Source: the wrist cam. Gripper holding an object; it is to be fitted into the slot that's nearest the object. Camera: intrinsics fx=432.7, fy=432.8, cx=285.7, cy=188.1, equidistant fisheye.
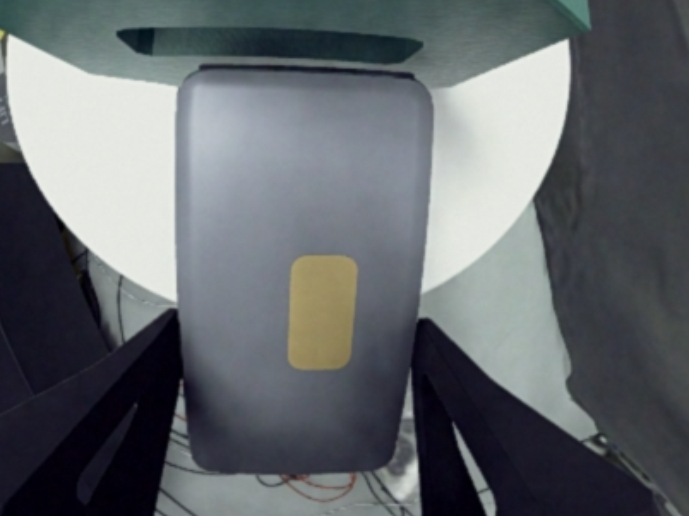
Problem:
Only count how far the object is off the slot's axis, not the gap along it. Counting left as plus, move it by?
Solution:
9.2 mm

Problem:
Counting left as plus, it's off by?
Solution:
-9.2 mm

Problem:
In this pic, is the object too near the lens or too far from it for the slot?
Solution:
Too far

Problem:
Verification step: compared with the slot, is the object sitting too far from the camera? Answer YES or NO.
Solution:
YES

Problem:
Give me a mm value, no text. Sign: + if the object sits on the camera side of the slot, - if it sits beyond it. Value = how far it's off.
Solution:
-10.0

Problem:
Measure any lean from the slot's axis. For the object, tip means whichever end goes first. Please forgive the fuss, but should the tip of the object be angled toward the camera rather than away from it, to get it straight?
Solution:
No

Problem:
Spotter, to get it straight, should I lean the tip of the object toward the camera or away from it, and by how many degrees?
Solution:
Away from the camera, 4°
